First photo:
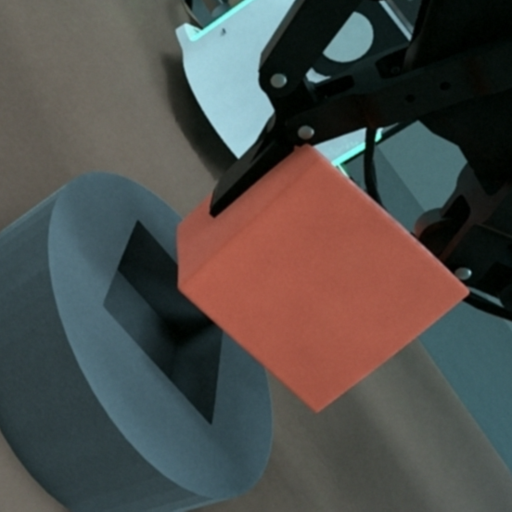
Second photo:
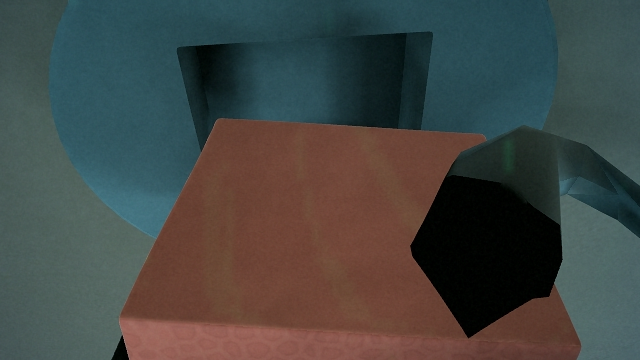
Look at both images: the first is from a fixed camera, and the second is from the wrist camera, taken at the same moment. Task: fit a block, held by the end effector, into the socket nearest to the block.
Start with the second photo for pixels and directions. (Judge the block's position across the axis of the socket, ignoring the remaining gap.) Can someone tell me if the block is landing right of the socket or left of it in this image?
It's landing right of it.

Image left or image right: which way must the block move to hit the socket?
Image left

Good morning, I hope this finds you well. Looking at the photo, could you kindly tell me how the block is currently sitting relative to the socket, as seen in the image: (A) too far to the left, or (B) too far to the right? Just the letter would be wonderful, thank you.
B

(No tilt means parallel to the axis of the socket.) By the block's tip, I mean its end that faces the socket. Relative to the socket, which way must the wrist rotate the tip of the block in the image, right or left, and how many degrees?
Left, 7 degrees

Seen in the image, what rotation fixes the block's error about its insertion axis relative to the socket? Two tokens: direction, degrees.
anticlockwise 3

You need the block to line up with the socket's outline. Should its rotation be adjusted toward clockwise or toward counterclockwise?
It should be adjusted toward counterclockwise.

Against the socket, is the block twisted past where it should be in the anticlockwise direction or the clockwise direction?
clockwise

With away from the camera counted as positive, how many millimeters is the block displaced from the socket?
8 mm

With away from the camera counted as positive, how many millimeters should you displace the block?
-8 mm

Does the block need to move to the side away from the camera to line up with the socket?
No

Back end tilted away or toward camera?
toward

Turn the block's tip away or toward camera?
toward
